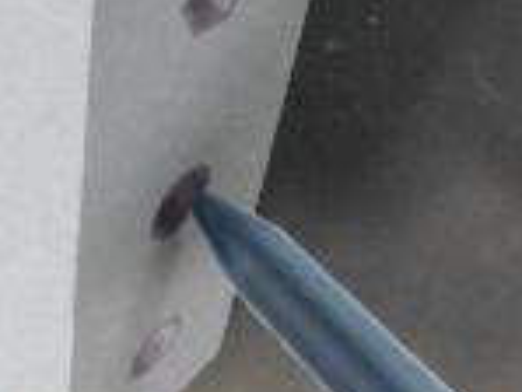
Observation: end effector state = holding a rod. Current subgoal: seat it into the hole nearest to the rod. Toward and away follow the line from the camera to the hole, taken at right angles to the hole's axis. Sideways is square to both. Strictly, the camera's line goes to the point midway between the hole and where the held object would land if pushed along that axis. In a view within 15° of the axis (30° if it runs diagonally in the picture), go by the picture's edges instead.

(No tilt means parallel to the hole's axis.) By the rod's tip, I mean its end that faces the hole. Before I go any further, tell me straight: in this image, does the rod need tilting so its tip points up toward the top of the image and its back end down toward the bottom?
No

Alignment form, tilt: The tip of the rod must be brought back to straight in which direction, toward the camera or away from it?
The tip must be brought back 15° toward the camera.

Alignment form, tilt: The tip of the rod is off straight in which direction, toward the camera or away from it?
The tip is off straight by 15° away from the camera.

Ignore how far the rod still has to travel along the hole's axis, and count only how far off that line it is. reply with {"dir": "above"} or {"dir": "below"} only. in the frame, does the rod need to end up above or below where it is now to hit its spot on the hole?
{"dir": "below"}

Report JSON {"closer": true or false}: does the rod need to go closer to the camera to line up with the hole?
{"closer": false}

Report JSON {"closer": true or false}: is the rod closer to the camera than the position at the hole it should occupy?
{"closer": true}

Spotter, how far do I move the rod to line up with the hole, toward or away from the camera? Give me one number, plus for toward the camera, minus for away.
-4 mm
